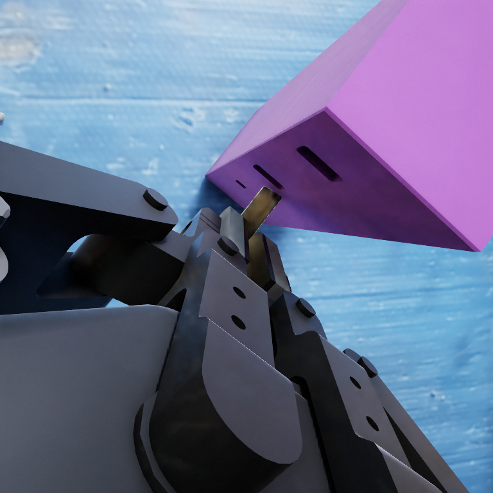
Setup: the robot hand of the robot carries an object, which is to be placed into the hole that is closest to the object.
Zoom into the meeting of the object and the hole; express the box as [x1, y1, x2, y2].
[230, 150, 330, 250]
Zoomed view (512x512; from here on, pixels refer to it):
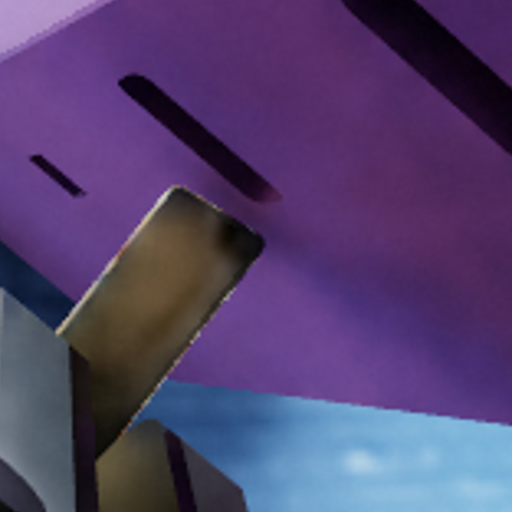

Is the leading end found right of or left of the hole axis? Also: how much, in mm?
3.8 mm right

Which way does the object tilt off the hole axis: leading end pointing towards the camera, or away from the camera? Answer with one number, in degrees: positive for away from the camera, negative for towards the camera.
0.5

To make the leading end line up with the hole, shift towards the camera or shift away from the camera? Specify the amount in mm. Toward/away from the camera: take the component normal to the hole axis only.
8.3 mm towards

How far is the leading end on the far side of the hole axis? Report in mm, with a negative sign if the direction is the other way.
8.3

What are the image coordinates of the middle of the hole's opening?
(199, 140)

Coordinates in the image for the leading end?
(225, 207)

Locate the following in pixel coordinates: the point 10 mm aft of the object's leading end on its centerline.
(128, 333)

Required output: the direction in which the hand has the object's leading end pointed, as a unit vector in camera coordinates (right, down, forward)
[0.61, -0.79, 0.08]

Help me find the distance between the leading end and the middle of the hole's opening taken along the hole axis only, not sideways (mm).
0.5

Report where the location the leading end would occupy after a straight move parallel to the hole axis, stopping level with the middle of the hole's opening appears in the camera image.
(229, 201)

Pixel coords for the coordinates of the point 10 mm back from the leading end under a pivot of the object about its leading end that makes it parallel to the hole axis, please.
(127, 333)

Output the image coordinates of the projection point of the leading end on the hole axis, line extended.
(194, 146)
